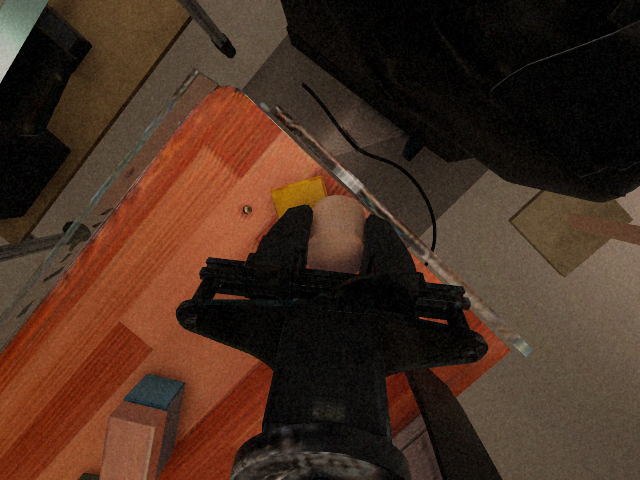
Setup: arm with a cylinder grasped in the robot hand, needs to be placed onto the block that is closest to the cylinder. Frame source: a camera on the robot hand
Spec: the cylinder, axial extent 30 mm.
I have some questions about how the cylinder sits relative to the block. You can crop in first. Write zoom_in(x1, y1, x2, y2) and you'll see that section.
zoom_in(270, 130, 470, 330)
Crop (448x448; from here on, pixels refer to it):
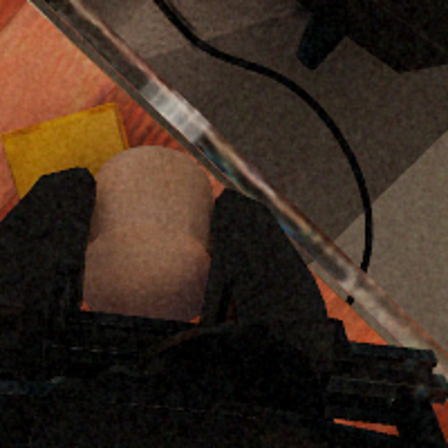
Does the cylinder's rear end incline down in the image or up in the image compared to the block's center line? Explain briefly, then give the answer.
Leading end at (151, 198)
30 mm back along its center line: (145, 280)
If it were straight, that would be at (152, 218)
The difference has a component of 65.5 px down in the image
At about 4.95 px/mm, that's 65.5 / 4.95 = 13.2 mm
Its rear end leans asin(13.2 / 30) = 26° that way, so its leading end points up in the image
=> down
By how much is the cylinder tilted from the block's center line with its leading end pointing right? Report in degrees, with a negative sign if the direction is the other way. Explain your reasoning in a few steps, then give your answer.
Leading end at (151, 198)
30 mm back along its center line: (145, 280)
If it were straight, that would be at (152, 218)
The difference has a component of 6.1 px left
At about 5.05 px/mm, that's 6.1 / 5.05 = 1.2 mm
Its rear end leans asin(1.2 / 30) = 2° that way, so its leading end points right
=> 2
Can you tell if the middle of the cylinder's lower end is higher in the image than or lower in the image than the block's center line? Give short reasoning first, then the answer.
Leading end at (151, 198), block at (71, 173)
Gap along the axis ≈ 8.8 mm
Pushed straight on, it lands at (150, 194)
Its miss has a component of 20.3 px down in the image
Scale that way ≈ 4.07 px/mm
Offset = 20.3 / 4.07 = 5.0 mm
=> lower
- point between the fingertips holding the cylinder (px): (149, 226)
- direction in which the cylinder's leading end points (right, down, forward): [0.08, -0.60, 0.80]
